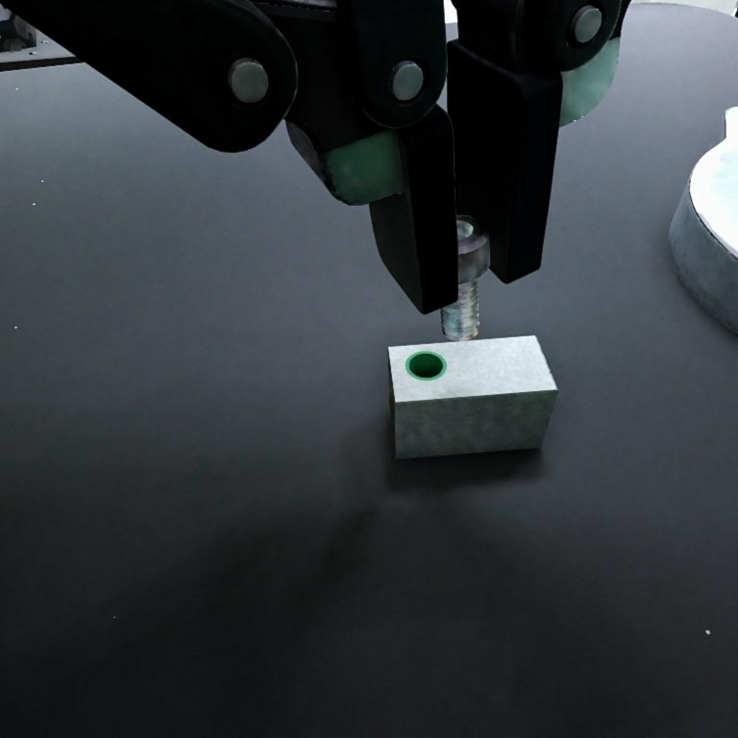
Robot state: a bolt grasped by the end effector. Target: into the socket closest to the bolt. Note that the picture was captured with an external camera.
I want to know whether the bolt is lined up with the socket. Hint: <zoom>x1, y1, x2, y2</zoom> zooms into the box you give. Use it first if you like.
<zoom>390, 240, 610, 460</zoom>
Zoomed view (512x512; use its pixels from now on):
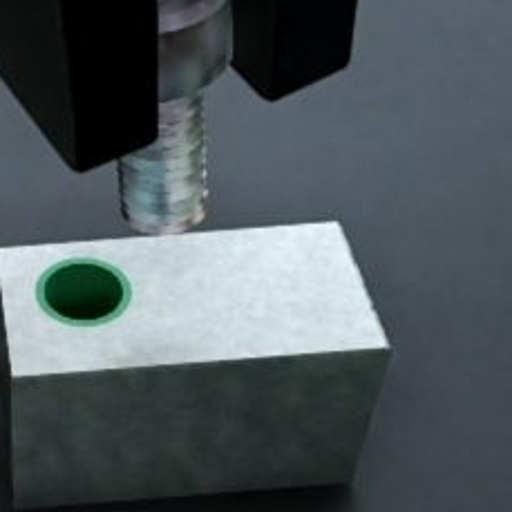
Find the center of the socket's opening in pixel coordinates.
(83, 291)
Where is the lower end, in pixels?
(163, 206)
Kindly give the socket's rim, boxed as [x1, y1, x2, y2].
[43, 263, 123, 320]
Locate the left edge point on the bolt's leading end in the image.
(120, 207)
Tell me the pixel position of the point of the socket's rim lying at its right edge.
(123, 293)
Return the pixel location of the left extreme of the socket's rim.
(43, 288)
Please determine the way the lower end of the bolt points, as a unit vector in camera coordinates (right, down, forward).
[0.16, 0.70, 0.70]
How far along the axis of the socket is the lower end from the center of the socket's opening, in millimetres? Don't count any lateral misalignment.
18.1 mm
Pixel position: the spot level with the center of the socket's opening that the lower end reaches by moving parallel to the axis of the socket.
(150, 336)
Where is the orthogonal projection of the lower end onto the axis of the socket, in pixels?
(88, 161)
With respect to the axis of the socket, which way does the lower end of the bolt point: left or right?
Right
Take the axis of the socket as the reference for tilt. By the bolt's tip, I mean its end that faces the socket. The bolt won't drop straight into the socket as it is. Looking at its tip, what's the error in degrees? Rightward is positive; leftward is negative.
+6.8°
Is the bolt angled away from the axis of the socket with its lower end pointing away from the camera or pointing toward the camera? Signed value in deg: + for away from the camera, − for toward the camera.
-0.5
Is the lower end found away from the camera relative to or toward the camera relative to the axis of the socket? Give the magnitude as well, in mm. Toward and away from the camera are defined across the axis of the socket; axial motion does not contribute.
Toward, 5.8 mm
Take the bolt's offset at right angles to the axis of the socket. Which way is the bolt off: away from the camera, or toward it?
toward
